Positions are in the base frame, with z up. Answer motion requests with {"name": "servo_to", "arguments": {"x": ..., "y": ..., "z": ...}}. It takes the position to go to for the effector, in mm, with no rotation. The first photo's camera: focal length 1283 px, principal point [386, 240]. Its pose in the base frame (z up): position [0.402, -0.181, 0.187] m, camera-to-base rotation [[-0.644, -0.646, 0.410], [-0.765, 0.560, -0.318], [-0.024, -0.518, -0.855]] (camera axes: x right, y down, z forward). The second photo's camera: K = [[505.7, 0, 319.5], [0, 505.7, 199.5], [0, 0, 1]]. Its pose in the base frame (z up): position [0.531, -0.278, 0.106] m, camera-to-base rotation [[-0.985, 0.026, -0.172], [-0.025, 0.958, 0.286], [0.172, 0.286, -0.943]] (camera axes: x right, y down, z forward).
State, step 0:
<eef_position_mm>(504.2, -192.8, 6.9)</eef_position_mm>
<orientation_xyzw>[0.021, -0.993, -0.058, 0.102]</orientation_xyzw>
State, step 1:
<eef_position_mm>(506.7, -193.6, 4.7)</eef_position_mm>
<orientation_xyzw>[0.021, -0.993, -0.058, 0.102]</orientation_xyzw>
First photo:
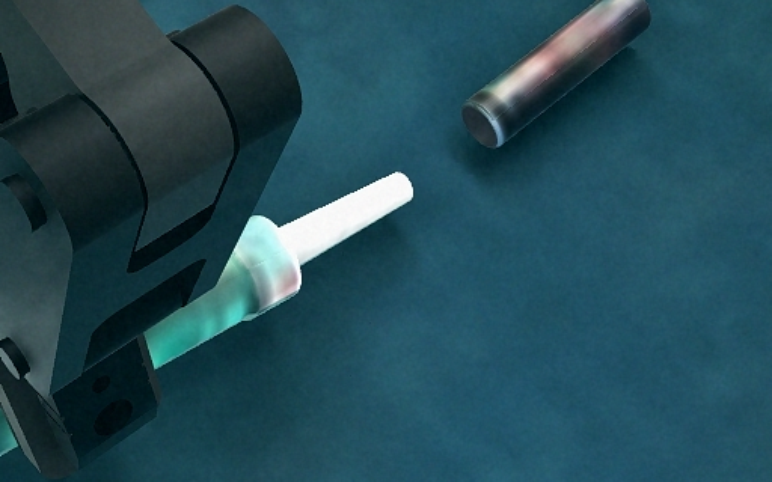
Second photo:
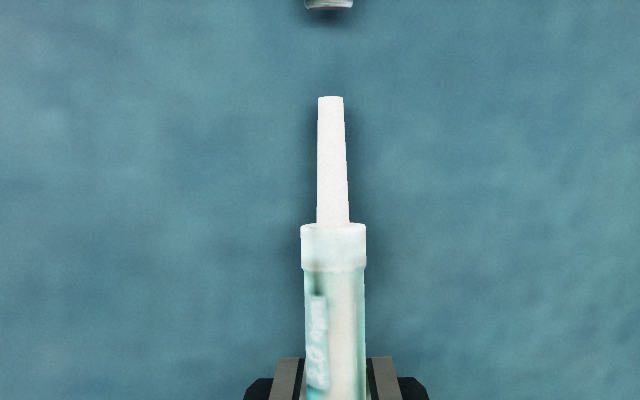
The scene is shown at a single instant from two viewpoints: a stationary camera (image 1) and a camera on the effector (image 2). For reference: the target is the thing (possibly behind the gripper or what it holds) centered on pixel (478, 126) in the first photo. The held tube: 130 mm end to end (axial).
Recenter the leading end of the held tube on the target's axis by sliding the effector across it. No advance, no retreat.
{"name": "servo_to", "arguments": {"x": 506.9, "y": -193.6, "z": 4.5}}

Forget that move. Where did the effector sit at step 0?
(504.2, -192.8, 6.9)

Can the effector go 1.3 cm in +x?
{"name": "servo_to", "arguments": {"x": 519.7, "y": -193.6, "z": 4.7}}
